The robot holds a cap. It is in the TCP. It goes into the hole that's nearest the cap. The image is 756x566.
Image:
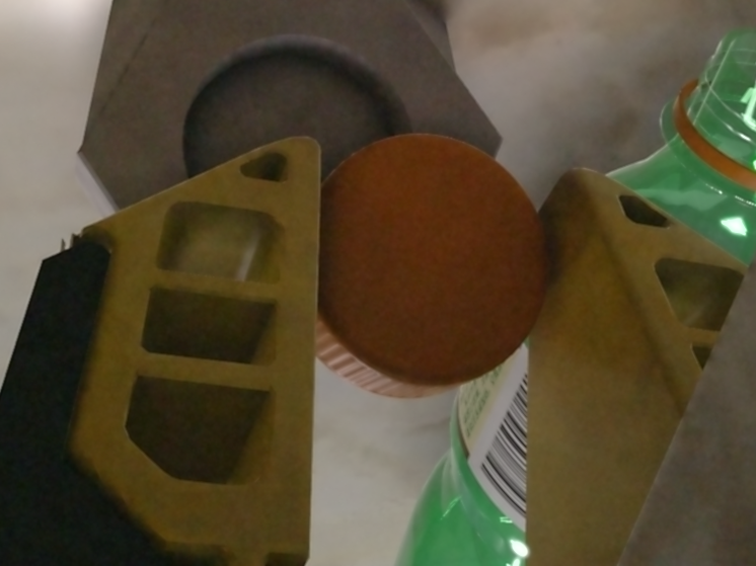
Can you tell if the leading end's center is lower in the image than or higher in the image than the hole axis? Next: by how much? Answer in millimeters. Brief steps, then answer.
Leading end at (403, 273), hole at (301, 144)
Gap along the axis ≈ 9.5 mm
Pushed straight in, it lands at (384, 286)
Its miss has a component of 137.0 px toward the bottom of the picture
Scale that way ≈ 7.4 px/mm
Offset = 137.0 / 7.4 = 18.5 mm
Final answer: Lower, 18.5 mm

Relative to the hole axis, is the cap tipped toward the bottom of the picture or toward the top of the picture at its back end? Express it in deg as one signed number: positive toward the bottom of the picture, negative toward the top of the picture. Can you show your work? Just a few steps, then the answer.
Leading end at (403, 273)
10 mm back along its center line: (425, 258)
If it were straight, that would be at (426, 258)
The difference has a component of 0.5 px toward the top of the picture
At about 8.53 px/mm, that's 0.5 / 8.53 = 0.1 mm
Its back end leans asin(0.1 / 10) = 1° that way, so its leading end points toward the bottom of the picture
Final answer: -1
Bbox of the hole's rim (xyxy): [182, 34, 414, 261]
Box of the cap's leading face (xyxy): [283, 157, 518, 398]
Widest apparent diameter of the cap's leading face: 246 px
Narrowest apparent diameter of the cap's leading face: 231 px
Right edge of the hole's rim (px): (414, 152)
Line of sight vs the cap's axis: 18°
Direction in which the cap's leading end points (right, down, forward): [-0.24, 0.33, 0.91]
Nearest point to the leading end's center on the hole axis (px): (315, 123)
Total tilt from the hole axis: 1°
